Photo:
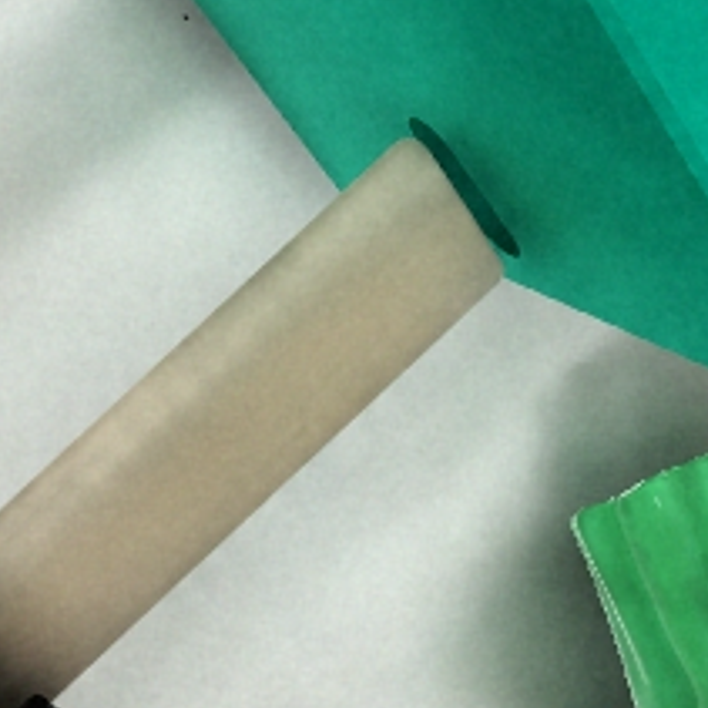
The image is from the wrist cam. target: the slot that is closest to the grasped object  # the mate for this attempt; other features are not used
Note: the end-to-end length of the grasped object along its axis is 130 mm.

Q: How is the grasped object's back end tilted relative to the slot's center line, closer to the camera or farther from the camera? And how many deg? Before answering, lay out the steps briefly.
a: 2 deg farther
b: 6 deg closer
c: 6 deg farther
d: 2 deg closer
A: If it were straight, the grasped object would be seen about 75° from end-on
It's seen about 69° from end-on
Its back end leans 75 - 69 = 6° closer to the camera, so its leading end points farther from the camera
Final answer: b

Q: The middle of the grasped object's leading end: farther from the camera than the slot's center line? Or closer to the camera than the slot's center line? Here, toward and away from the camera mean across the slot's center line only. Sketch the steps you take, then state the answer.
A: Leading end at [459, 203], slot at [464, 189]
Gap along the axis ≈ 2.1 mm
Pushed straight in, it lands at [479, 184]
Its miss has a component of 13.9 px closer to the camera
Scale that way ≈ 3.68 px/mm
Offset = 13.9 / 3.68 = 3.8 mm
Final answer: Closer

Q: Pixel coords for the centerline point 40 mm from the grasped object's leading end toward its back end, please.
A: [63, 578]

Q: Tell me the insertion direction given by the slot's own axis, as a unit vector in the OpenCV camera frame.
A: [0.74, -0.67, 0.02]

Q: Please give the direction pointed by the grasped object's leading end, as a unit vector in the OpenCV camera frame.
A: [0.73, -0.68, 0.12]
